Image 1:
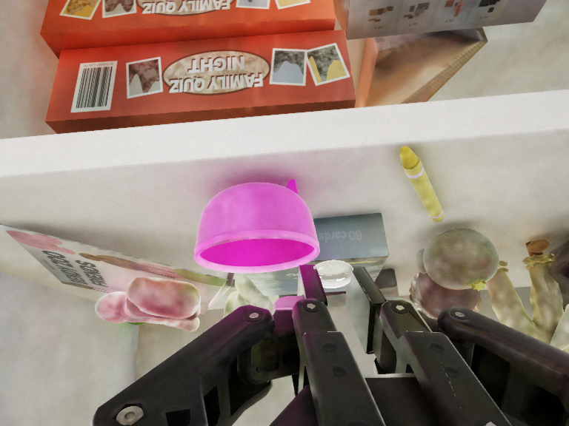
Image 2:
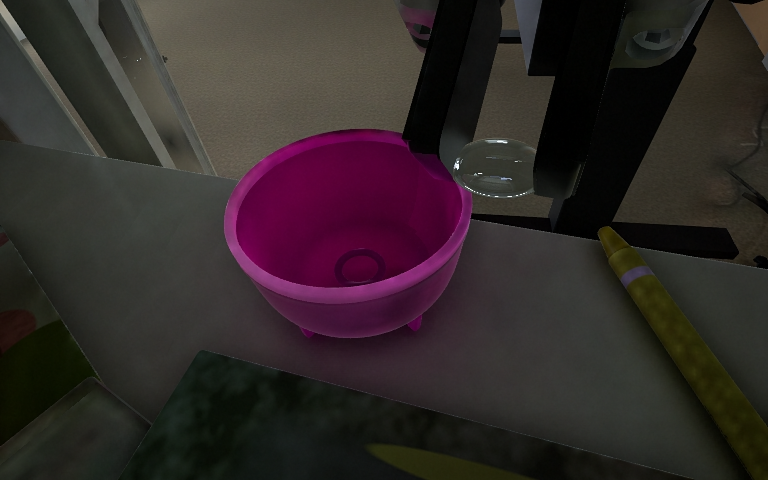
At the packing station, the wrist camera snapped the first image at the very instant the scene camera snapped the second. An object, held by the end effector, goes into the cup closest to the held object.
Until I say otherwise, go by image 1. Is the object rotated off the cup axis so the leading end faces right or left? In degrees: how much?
right, 1.9°
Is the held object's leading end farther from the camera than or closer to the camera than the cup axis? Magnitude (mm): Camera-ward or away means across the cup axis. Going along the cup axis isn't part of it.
closer, 3.2 mm
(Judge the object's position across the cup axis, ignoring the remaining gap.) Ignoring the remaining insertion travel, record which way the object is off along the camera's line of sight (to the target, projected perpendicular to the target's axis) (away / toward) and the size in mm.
Toward, 3.2 mm
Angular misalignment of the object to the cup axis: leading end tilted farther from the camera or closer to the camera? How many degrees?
farther, 13.3°
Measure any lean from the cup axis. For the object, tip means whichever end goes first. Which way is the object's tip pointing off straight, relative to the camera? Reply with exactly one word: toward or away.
away
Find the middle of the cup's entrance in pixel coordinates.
[257, 257]
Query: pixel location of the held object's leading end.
[331, 267]
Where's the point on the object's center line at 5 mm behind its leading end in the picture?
[332, 278]
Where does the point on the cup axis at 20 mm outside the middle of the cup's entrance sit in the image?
[259, 300]
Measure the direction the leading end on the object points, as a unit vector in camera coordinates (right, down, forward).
[-0.02, -0.81, 0.59]
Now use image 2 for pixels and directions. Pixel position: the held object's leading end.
[496, 181]
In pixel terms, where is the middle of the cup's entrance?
[347, 195]
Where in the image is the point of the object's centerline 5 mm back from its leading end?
[499, 159]
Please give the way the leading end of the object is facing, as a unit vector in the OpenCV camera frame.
[0.02, 0.83, 0.56]
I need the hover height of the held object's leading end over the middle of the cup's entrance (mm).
8.3 mm
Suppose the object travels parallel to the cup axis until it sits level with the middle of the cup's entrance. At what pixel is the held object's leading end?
[491, 211]
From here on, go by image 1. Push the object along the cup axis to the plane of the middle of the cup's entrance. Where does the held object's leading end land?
[329, 250]
